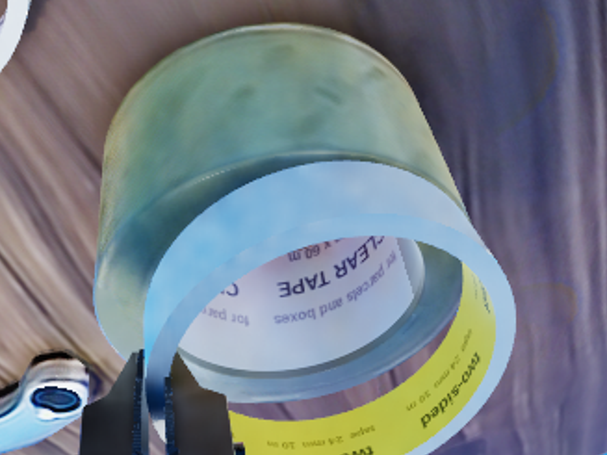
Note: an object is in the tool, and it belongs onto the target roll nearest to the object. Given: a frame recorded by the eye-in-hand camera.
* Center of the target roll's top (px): (289, 304)
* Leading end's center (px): (319, 316)
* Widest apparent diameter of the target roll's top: 386 px
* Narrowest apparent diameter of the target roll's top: 242 px
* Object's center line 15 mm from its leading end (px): (330, 353)
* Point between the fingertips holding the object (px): (157, 353)
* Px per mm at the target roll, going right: 3.4
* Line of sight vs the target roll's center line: 53 degrees
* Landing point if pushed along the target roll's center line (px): (311, 276)
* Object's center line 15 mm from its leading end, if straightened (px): (327, 362)
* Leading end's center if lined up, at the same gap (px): (296, 344)
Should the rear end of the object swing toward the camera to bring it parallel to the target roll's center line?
No
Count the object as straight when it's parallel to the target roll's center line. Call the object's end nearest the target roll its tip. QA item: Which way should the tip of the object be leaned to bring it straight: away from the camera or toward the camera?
The tip should be leaned 12° toward the camera.
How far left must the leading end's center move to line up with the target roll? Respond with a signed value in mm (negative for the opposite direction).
8
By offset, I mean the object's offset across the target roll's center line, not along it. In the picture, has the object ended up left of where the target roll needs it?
No
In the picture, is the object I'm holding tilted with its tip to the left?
Yes
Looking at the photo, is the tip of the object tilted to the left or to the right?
To the left.
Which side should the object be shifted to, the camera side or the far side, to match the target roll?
The far side, 11 mm.
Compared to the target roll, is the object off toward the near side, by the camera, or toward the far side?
Toward the near side, 11 mm.
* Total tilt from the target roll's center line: 13 degrees
